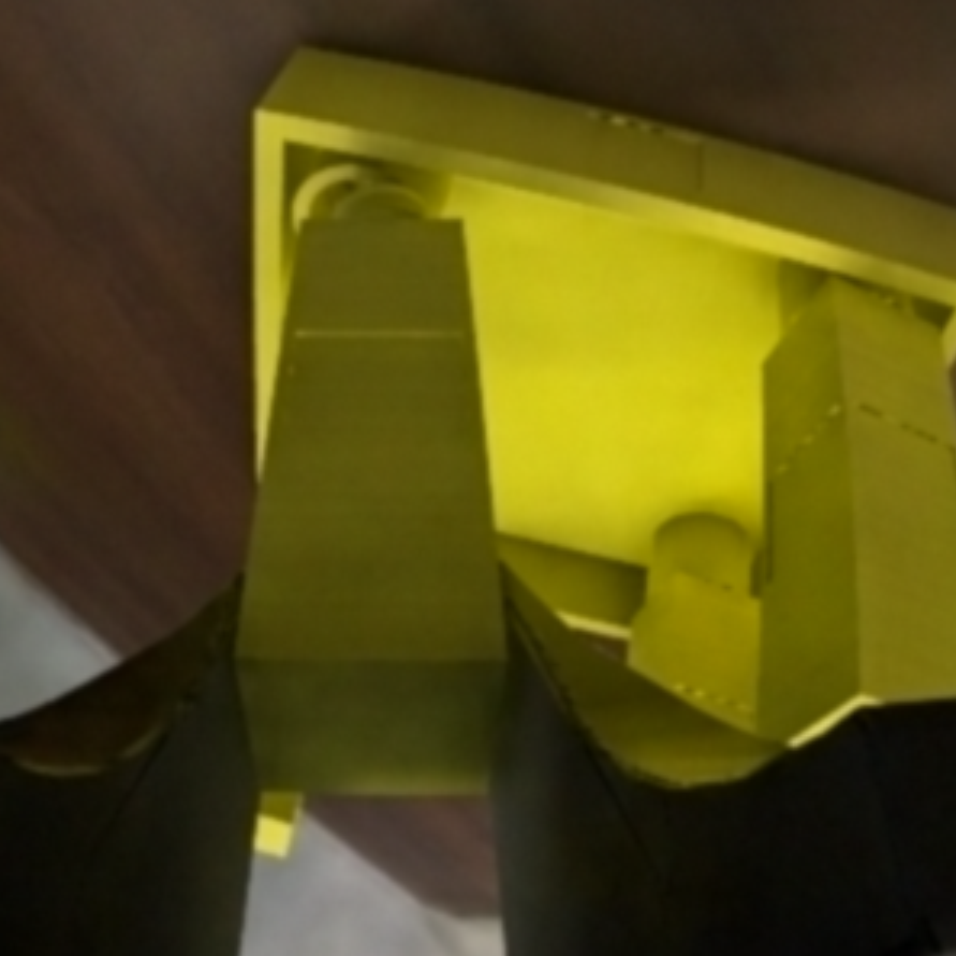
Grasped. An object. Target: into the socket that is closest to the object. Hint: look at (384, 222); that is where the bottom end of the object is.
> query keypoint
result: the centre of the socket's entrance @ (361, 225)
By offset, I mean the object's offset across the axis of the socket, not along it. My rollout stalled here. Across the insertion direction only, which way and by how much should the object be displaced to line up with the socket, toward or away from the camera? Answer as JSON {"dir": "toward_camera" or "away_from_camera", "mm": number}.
{"dir": "away_from_camera", "mm": 7.9}
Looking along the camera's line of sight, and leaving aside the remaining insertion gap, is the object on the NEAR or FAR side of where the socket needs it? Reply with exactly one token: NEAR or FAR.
NEAR
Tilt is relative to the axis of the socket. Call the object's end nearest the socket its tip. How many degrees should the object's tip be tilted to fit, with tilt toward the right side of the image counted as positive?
10°
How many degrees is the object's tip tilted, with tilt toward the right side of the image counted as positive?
-10°
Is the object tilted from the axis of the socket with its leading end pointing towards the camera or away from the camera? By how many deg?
12° away
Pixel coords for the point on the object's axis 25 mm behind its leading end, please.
(383, 284)
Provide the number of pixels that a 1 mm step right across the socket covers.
4.5
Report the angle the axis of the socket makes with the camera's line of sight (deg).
40
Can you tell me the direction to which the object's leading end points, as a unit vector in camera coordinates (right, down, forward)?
[0.01, -0.63, 0.77]
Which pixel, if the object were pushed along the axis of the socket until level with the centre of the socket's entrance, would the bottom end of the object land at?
(390, 207)
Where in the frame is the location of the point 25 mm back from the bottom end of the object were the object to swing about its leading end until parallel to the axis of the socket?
(353, 297)
